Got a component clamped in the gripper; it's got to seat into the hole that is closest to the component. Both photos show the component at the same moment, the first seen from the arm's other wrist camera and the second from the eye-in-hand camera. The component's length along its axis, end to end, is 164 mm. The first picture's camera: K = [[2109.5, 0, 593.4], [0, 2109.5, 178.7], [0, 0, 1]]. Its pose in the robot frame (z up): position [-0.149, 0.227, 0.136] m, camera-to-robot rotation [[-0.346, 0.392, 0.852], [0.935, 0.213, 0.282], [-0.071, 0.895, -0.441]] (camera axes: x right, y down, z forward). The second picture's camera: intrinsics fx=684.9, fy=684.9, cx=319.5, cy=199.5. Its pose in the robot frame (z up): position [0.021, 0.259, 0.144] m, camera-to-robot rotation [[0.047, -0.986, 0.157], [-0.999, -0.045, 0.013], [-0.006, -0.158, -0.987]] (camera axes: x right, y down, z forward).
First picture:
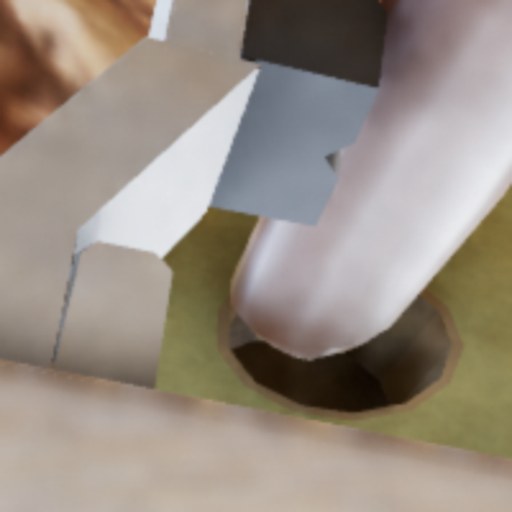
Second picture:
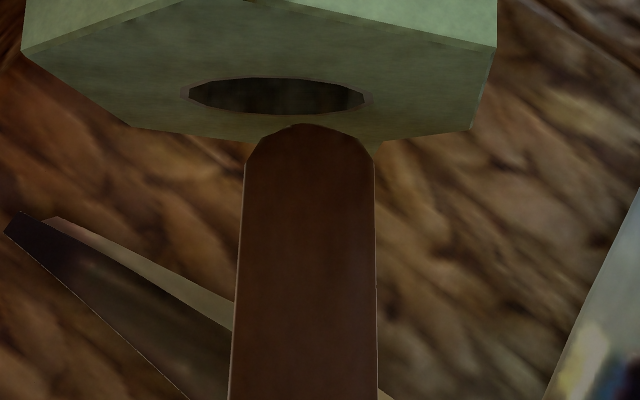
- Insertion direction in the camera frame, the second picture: [0.05, -0.99, 0.16]
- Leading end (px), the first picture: (308, 310)

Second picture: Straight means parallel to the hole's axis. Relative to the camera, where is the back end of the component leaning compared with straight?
Toward the camera
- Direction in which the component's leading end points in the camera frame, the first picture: [-0.32, 0.36, 0.87]
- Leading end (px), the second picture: (309, 135)
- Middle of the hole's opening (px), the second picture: (274, 97)

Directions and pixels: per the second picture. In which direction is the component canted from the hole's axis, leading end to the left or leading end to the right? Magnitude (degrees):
1° left

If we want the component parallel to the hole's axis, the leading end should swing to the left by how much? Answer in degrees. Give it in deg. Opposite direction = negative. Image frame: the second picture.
-1
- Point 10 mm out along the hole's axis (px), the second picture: (269, 173)
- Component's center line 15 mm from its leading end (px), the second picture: (305, 251)
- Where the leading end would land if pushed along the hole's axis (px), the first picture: (297, 326)
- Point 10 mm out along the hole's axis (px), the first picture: (368, 303)
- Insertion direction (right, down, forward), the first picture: [-0.35, 0.39, 0.85]
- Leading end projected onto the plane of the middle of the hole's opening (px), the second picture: (311, 100)

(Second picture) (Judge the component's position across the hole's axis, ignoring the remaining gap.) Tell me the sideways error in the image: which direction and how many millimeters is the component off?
Right, 4.8 mm
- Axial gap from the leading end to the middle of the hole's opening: 4.7 mm
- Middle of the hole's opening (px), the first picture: (343, 337)

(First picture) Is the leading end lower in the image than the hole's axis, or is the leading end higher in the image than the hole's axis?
Higher

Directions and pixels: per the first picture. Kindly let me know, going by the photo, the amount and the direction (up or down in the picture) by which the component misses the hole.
Up, 0.6 mm
